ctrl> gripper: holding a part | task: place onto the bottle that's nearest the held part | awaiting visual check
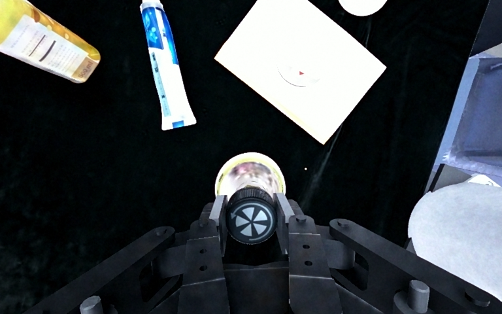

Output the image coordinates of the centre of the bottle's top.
[251, 200]
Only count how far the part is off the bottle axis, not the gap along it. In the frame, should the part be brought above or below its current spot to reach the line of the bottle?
Above
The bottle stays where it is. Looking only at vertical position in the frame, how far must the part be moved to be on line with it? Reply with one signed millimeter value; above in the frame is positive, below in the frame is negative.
+3.3 mm
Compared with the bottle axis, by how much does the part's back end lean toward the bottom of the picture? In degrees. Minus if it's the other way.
14
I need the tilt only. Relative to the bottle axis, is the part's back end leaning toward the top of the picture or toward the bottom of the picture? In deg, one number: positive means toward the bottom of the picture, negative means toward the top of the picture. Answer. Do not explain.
14
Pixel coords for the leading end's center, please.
[250, 209]
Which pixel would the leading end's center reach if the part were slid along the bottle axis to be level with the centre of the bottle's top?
[250, 205]
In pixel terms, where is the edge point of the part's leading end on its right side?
[275, 208]
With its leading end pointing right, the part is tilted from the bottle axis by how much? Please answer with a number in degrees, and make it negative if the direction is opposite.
-1
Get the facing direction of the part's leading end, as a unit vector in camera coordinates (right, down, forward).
[-0.02, -0.25, 0.97]
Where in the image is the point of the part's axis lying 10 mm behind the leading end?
[251, 216]
